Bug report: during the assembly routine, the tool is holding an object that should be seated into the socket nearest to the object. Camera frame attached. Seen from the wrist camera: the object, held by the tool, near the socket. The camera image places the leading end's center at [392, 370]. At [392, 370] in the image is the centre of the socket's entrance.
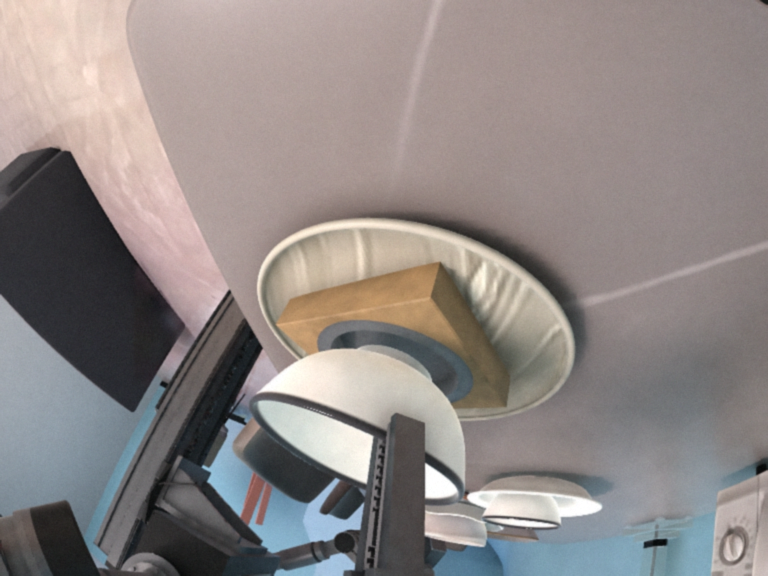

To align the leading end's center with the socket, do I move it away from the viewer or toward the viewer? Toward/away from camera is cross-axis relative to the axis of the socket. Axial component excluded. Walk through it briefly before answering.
Leading end at [392, 370], socket at [392, 370]
Gap along the axis ≈ 5.9 mm
Pushed straight in, it lands at [394, 362]
Its miss has a component of 8.1 px toward the viewer
Scale that way ≈ 0.76 px/mm
Offset = 8.1 / 0.76 = 10.7 mm
Final answer: Away
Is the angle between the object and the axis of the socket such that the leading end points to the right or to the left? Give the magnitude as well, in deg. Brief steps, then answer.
Leading end at [392, 370]
50 mm back along its center line: [357, 447]
If it were straight, that would be at [364, 452]
The difference has a component of 8.6 px to the left
At about 1.97 px/mm, that's 8.6 / 1.97 = 4.4 mm
Its tail end leans asin(4.4 / 50) = 5° that way, so its leading end points to the right
Final answer: 5 degrees right
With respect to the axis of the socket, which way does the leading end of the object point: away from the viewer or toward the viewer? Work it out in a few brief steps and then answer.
If it were straight, the object would be seen about 64° from end-on
It's seen about 61° from end-on
Its tail end leans 64 - 61 = 3° toward the viewer, so its leading end points away from the viewer
Final answer: Away
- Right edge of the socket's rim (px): [455, 389]
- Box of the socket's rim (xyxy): [330, 330, 458, 400]
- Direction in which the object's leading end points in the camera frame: [0.37, -0.67, 0.65]
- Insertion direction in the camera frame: [0.29, -0.73, 0.62]
